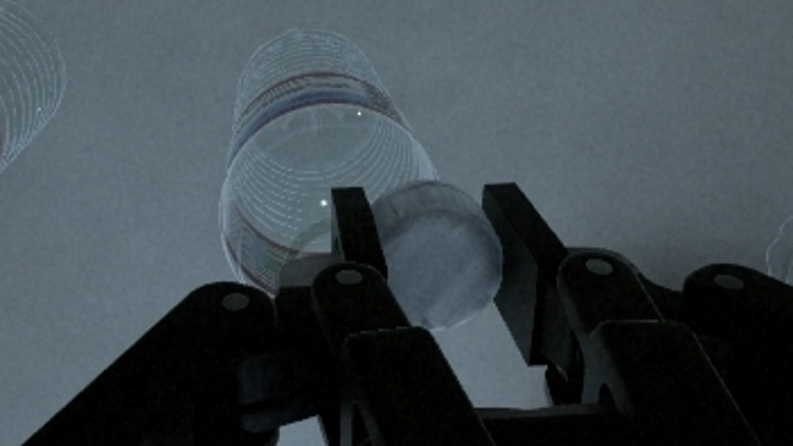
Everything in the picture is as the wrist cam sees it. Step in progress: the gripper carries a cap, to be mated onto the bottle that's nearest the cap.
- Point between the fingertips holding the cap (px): (420, 224)
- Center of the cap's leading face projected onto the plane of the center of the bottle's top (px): (409, 208)
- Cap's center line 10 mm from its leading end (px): (432, 262)
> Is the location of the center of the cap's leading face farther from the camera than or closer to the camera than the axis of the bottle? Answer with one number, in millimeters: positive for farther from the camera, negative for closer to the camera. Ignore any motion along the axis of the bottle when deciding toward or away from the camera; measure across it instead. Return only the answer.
-11.8
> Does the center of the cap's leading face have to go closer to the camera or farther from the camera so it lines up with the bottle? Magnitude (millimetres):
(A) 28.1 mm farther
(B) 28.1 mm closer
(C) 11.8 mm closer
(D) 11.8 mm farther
D
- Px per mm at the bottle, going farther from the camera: 3.7
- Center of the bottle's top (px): (343, 275)
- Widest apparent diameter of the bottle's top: 123 px
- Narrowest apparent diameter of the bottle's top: 109 px
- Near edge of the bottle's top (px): (326, 221)
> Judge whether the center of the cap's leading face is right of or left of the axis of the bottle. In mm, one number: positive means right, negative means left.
19.6
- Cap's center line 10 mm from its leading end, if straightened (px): (432, 261)
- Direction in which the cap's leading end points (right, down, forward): [-0.05, -0.35, 0.93]
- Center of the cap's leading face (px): (423, 240)
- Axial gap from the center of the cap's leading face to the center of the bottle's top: 18.4 mm
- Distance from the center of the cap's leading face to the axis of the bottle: 22.9 mm
